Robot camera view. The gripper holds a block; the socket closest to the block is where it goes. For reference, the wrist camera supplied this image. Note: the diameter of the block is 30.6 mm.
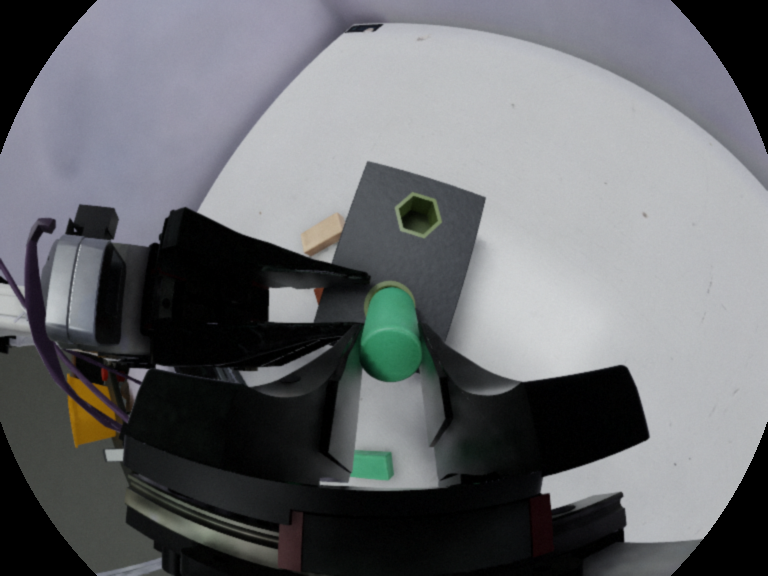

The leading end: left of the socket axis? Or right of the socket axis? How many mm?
right, 1.5 mm
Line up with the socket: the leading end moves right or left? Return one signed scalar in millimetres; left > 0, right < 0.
1.5
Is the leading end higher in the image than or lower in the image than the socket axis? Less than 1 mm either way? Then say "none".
none
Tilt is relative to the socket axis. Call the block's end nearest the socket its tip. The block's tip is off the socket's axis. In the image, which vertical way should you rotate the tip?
Down
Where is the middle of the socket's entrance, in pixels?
(389, 306)
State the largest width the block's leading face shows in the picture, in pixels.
45 px
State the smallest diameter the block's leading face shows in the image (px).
43 px
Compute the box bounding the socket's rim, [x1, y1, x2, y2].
[368, 285, 410, 328]
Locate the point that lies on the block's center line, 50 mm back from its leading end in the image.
(391, 344)
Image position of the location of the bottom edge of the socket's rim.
(389, 328)
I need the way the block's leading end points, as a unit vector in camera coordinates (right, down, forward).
[0.03, -0.29, 0.96]
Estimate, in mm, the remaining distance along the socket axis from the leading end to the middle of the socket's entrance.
Can't tell exactly when looking along the axis: probably 12 to 33 mm. A look from the side would help.
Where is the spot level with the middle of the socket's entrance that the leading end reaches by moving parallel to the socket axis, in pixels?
(391, 307)
